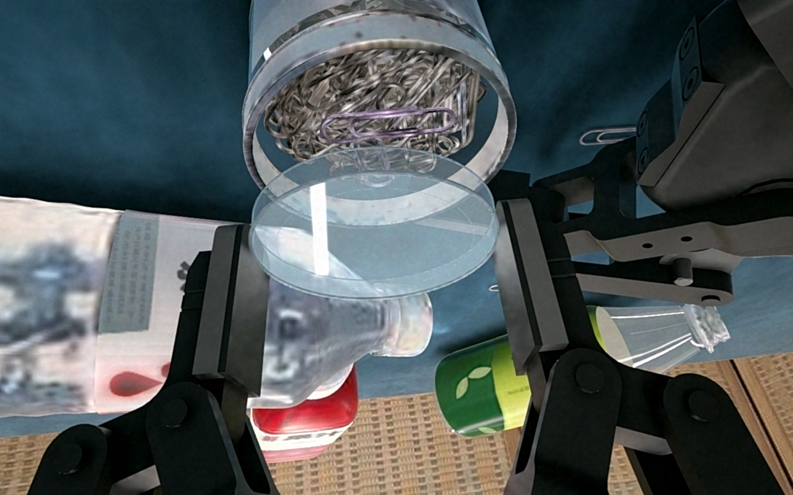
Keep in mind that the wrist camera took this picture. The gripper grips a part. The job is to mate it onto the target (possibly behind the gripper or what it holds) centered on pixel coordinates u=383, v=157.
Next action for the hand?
Swing the part's back end 3 degrees right, pivoting on its leading end. Shift the part 4.1 mm right and 24.4 mm closer to the camera. Then slide it straight on.

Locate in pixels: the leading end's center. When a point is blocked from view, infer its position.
[375, 227]

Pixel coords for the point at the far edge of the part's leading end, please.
[383, 279]

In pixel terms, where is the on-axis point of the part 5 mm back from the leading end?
[376, 244]

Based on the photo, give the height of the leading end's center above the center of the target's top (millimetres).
2.0

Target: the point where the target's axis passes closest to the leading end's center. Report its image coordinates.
[384, 165]

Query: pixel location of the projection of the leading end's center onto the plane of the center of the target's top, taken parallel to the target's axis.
[374, 221]

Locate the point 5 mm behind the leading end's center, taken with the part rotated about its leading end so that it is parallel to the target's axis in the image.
[377, 244]
